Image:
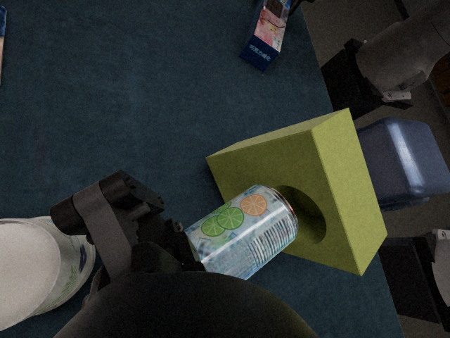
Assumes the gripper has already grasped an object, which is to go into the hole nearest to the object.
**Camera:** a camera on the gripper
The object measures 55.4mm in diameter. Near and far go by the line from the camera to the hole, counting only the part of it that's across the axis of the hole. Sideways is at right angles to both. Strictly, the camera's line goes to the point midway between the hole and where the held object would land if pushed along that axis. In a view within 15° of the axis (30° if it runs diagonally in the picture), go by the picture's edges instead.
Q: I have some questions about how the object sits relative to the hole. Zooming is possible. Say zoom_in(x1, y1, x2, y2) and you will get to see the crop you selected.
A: zoom_in(160, 70, 370, 280)
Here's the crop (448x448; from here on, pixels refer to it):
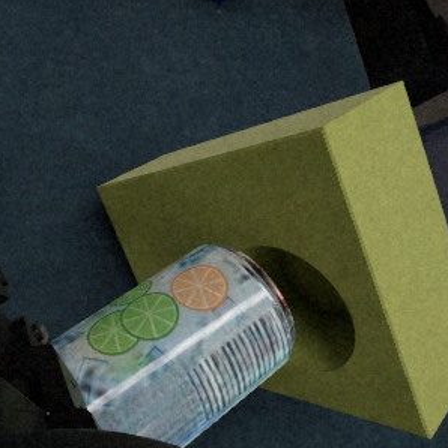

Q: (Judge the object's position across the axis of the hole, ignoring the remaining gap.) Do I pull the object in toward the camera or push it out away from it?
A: Pull it in toward the camera, 2.6 mm.

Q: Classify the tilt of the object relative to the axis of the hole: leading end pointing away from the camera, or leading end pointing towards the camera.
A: towards

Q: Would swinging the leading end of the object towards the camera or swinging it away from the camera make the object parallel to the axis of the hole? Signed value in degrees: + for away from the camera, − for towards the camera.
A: 11

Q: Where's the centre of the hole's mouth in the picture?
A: [285, 309]

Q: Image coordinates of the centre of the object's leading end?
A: [247, 297]

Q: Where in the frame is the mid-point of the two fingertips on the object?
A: [64, 422]

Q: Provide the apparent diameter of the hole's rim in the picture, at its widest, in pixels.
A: 152

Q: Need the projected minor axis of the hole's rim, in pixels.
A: 91

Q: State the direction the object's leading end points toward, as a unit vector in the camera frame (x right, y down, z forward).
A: [0.81, -0.47, 0.35]

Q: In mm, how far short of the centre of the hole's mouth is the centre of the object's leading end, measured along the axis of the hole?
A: 8.1 mm

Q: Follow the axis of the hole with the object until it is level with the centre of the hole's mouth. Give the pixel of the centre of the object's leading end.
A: [259, 287]
